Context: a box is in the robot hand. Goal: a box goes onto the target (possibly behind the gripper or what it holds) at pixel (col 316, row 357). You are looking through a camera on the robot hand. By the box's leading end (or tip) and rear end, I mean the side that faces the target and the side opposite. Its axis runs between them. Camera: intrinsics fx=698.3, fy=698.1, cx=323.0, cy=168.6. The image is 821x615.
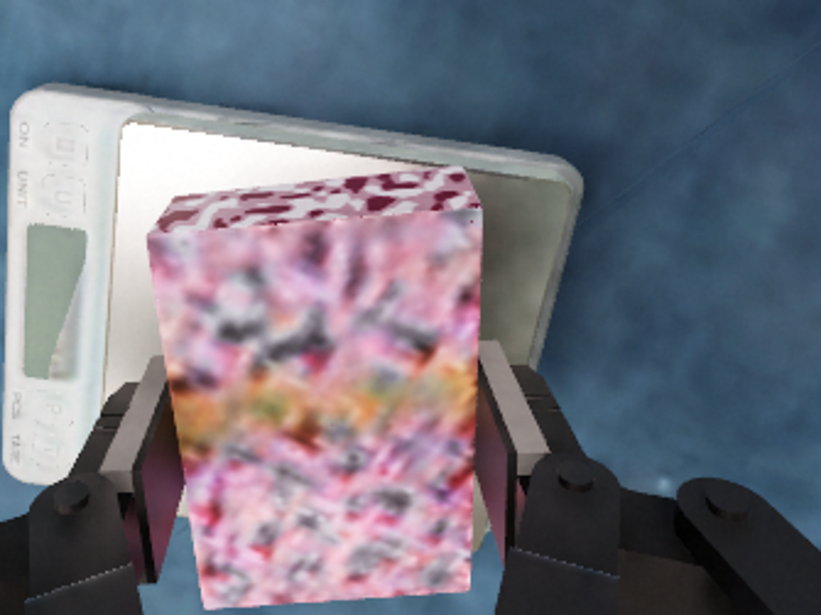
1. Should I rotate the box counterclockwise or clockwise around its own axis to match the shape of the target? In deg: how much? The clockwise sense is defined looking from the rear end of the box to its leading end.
clockwise, 12°
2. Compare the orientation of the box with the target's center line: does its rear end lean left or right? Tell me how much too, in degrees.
right, 1°
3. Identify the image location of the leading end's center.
[326, 373]
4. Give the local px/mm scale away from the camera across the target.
3.8
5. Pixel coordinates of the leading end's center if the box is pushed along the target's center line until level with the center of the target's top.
[326, 342]
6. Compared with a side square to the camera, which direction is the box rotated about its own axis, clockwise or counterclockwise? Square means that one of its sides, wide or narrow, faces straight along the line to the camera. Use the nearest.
counterclockwise
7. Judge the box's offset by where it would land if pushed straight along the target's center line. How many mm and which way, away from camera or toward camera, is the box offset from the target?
4 mm toward the camera.
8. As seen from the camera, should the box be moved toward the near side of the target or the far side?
far
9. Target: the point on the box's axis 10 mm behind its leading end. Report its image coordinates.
[327, 406]
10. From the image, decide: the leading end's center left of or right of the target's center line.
right
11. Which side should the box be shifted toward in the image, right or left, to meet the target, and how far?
Left, 2 mm
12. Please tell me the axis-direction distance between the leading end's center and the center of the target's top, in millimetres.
13 mm
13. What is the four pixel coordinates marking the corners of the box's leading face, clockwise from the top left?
[163, 182], [462, 164], [456, 525], [221, 537]
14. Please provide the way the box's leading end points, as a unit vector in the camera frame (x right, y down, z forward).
[-0.01, -0.38, 0.92]
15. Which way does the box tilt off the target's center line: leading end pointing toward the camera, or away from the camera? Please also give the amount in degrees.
toward, 6°
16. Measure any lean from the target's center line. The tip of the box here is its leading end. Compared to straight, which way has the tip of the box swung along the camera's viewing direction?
Toward the camera
